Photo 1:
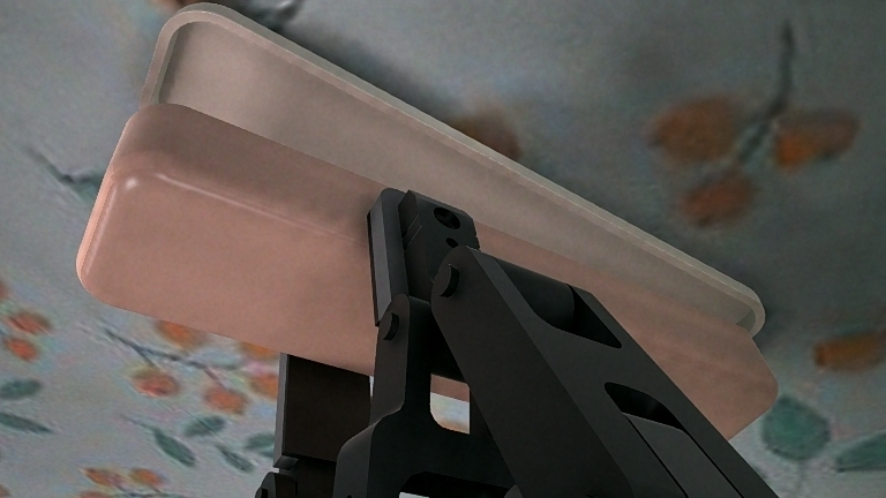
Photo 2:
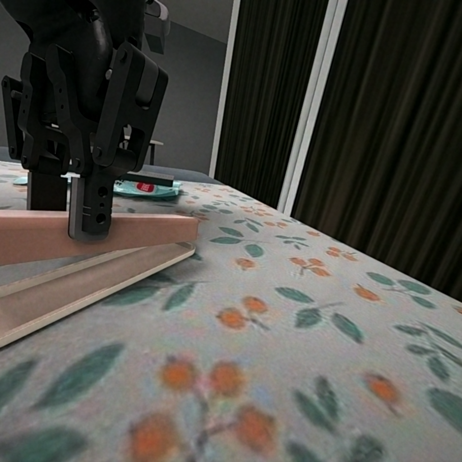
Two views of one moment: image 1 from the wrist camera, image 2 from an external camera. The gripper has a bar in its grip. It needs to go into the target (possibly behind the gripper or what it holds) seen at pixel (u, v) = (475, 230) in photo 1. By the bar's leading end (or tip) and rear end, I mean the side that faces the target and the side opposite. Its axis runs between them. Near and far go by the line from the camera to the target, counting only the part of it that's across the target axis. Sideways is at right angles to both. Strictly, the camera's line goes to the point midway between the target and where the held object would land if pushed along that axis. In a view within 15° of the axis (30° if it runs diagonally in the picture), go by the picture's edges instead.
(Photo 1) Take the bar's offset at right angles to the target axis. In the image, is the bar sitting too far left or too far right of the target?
Right

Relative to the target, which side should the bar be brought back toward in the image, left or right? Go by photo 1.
Left

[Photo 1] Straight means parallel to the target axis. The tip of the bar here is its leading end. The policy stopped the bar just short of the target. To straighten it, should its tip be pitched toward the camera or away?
Its tip should be pitched toward the camera.

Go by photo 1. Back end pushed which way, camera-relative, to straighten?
Away from the camera.

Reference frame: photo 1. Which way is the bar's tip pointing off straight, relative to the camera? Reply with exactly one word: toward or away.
away

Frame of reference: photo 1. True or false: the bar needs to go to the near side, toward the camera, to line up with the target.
True

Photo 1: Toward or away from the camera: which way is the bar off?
Away from the camera

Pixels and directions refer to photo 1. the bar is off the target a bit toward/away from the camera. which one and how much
away, 2 mm

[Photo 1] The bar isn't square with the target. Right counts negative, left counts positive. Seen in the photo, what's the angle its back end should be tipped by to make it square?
13°

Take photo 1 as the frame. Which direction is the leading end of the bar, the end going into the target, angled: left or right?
left

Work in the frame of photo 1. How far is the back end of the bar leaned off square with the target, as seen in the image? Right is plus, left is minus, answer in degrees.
13°
